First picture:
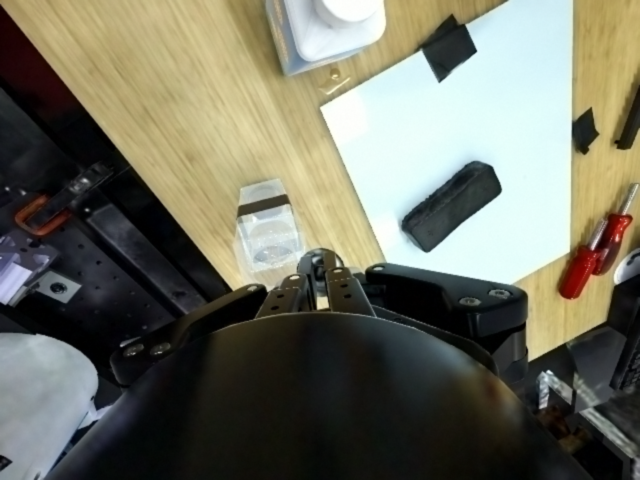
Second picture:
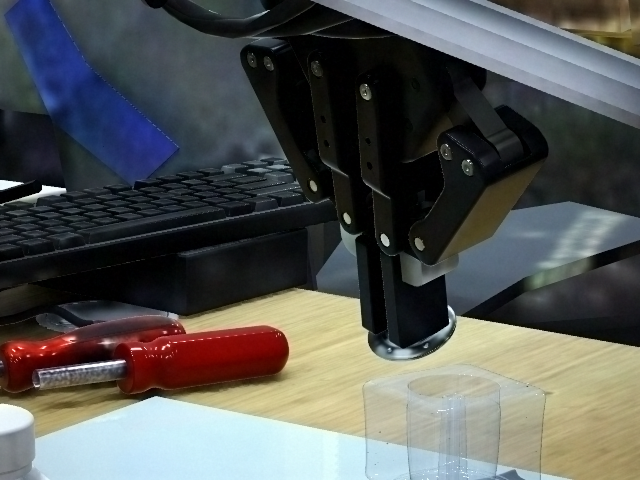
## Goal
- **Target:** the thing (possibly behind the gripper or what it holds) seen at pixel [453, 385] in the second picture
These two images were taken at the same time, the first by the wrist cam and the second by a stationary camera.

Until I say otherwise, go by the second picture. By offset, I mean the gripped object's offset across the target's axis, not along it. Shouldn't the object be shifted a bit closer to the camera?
Yes

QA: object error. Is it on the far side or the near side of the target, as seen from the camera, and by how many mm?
Far side, 24.5 mm

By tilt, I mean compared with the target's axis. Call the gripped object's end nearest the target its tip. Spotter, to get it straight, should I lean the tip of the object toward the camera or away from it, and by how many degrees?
Toward the camera, 27°

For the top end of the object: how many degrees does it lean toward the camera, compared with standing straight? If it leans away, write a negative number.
+27°

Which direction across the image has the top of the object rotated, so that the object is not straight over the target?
Left

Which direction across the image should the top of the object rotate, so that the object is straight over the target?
Right

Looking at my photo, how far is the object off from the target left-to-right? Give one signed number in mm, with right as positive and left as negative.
-14.4 mm

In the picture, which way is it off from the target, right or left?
left

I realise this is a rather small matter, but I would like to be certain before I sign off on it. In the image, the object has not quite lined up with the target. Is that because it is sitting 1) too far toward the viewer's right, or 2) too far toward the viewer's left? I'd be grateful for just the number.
2
